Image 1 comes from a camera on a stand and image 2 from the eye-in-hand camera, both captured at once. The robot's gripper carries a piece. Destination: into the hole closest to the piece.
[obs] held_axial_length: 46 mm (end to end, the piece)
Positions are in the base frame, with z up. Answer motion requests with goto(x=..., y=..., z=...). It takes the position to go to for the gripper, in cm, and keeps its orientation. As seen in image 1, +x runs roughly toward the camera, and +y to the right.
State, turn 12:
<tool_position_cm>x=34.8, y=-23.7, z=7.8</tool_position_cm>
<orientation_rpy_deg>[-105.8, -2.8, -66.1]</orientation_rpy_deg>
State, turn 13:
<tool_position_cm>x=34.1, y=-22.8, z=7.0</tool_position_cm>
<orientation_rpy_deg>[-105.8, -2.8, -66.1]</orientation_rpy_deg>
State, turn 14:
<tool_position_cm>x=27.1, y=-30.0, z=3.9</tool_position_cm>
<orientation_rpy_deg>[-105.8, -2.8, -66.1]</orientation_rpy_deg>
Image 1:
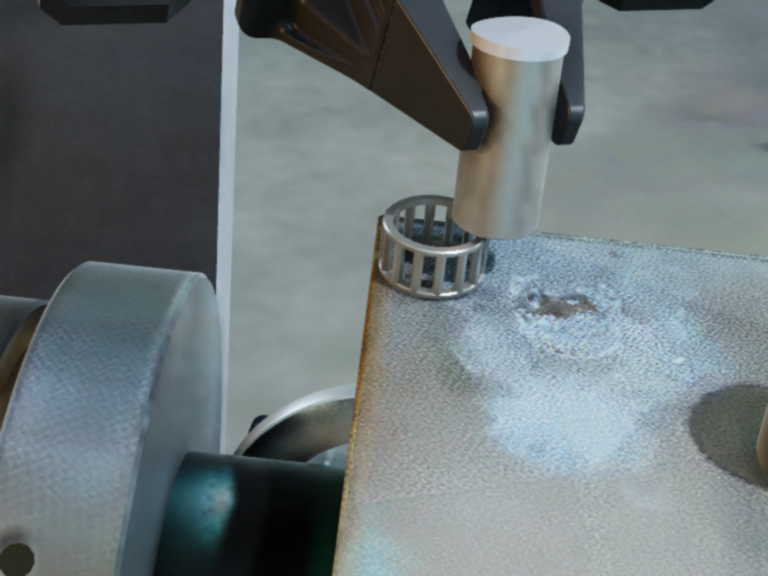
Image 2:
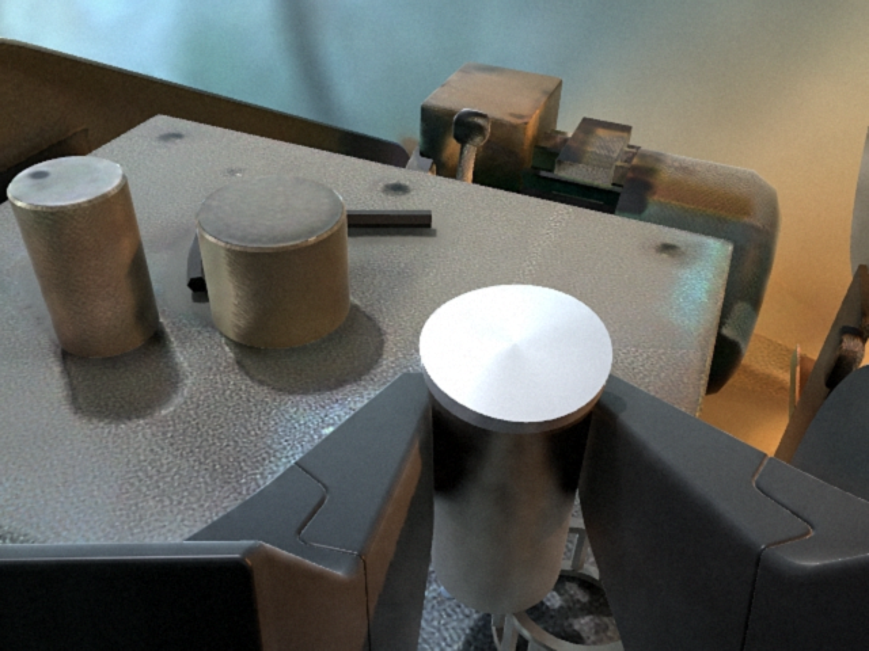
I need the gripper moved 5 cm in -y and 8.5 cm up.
goto(x=27.1, y=-35.0, z=12.4)
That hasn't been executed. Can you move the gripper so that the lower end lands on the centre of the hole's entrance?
goto(x=27.2, y=-31.3, z=3.8)
